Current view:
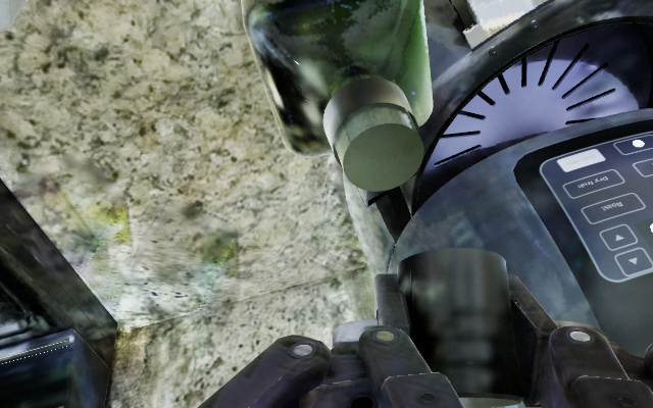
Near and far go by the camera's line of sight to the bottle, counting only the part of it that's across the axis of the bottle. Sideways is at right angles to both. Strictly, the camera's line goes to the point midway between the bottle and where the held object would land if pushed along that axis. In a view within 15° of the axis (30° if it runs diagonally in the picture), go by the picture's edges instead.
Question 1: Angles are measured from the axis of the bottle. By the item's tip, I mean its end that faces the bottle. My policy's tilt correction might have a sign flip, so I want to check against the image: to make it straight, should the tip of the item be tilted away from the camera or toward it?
The tip should be tilted away from the camera.

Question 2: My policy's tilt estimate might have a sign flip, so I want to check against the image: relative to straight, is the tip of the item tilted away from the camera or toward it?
The tip is tilted toward the camera.

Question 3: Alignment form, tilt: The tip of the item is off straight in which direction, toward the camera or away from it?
The tip is off straight by 19° toward the camera.

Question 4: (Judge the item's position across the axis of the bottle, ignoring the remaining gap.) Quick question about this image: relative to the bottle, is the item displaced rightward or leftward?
It's displaced rightward.

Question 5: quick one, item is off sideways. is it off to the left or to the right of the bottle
to the right

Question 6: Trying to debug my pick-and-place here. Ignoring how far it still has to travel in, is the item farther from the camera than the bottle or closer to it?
Farther

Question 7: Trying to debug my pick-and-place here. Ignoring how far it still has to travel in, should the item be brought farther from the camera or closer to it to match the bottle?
Closer

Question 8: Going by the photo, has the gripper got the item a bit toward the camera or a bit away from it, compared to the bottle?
A bit away from the camera, 14.5 mm.

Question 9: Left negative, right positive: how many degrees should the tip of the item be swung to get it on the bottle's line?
-18°
